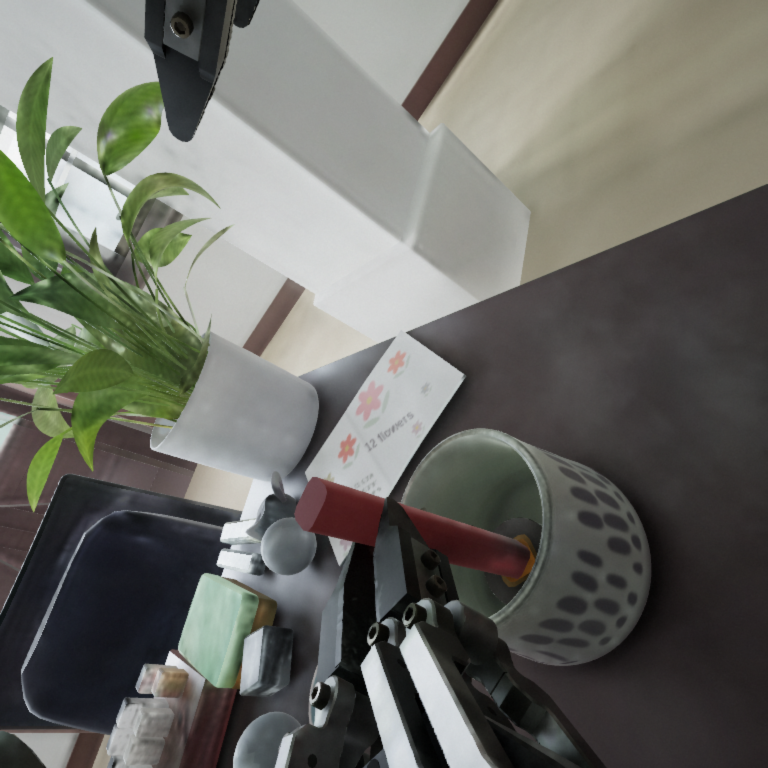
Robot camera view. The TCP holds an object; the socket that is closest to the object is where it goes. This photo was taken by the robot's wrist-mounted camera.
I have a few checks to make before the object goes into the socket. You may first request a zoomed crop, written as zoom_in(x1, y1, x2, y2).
zoom_in(430, 480, 600, 650)
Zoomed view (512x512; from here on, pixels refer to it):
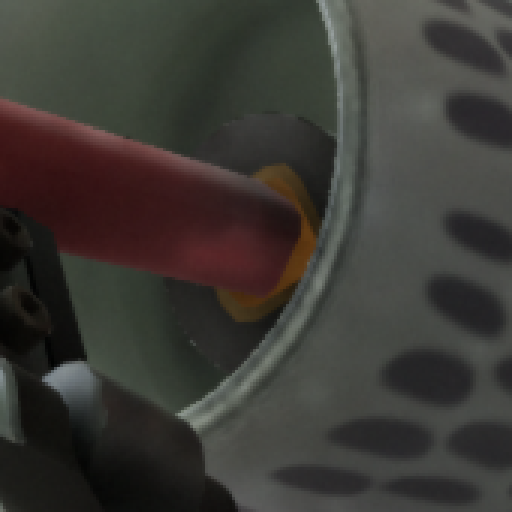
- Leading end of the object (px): (254, 236)
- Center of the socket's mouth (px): (261, 241)
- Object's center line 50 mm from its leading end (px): (54, 182)
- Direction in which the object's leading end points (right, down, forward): [0.73, 0.37, 0.57]
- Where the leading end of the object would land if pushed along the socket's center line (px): (290, 248)
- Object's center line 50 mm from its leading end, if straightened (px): (44, 167)
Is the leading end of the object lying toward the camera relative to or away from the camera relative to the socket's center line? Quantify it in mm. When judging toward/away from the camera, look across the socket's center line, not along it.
Toward, 5.8 mm
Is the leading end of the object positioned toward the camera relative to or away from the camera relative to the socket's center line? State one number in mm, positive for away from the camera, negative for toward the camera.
-5.8
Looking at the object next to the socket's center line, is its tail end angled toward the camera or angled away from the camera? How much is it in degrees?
Toward, 3°
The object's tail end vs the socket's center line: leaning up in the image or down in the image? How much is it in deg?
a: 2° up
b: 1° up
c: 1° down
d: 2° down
d
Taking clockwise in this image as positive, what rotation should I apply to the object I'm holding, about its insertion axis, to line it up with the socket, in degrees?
+31°
